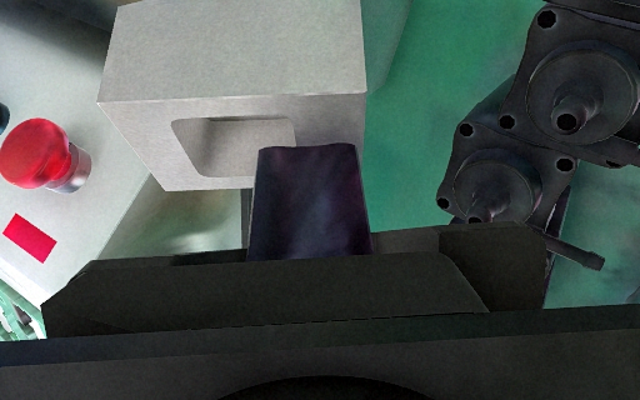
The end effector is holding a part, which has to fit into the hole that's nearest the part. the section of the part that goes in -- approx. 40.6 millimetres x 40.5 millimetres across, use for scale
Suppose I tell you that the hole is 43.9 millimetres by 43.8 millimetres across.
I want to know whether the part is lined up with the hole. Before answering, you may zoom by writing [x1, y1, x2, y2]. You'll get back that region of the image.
[70, 0, 460, 390]
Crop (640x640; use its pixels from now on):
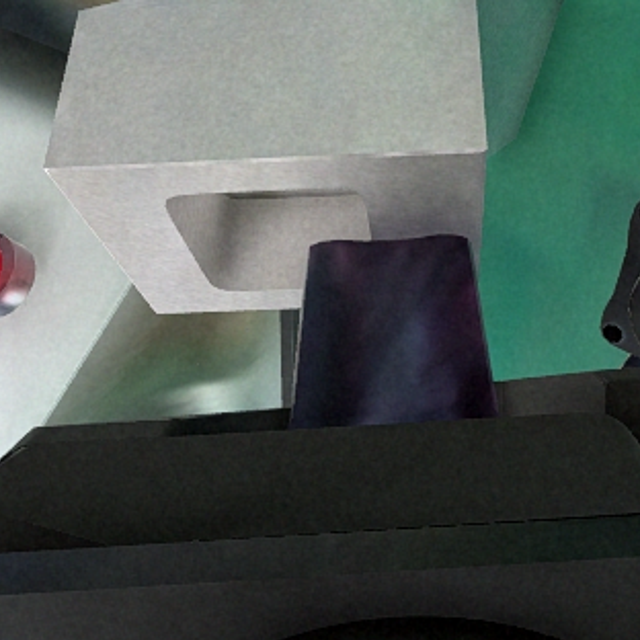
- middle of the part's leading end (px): (392, 282)
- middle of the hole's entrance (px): (280, 245)
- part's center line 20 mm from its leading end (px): (395, 354)
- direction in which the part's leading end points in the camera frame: [-0.04, -0.86, 0.50]
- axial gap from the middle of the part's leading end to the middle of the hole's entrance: 6.2 mm
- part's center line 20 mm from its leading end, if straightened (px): (393, 357)
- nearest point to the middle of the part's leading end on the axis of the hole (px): (278, 268)
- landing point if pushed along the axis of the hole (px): (392, 260)

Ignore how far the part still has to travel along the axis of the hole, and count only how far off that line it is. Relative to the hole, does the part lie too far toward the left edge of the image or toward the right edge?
It lies too far toward the right edge.

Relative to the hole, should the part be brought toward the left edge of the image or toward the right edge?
It should be brought toward the left edge.

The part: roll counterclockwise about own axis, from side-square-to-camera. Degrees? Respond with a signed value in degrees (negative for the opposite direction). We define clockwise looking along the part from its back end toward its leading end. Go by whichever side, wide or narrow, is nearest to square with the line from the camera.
2

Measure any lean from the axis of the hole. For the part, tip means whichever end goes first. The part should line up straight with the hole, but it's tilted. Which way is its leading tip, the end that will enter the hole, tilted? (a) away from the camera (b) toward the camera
a

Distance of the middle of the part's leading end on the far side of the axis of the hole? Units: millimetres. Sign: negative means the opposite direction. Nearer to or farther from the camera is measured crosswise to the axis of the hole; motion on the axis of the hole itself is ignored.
5.2

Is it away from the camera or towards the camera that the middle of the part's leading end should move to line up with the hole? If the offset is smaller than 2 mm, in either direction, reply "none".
towards

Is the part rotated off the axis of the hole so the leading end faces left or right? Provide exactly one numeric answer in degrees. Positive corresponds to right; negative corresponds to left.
-1
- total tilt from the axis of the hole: 5°
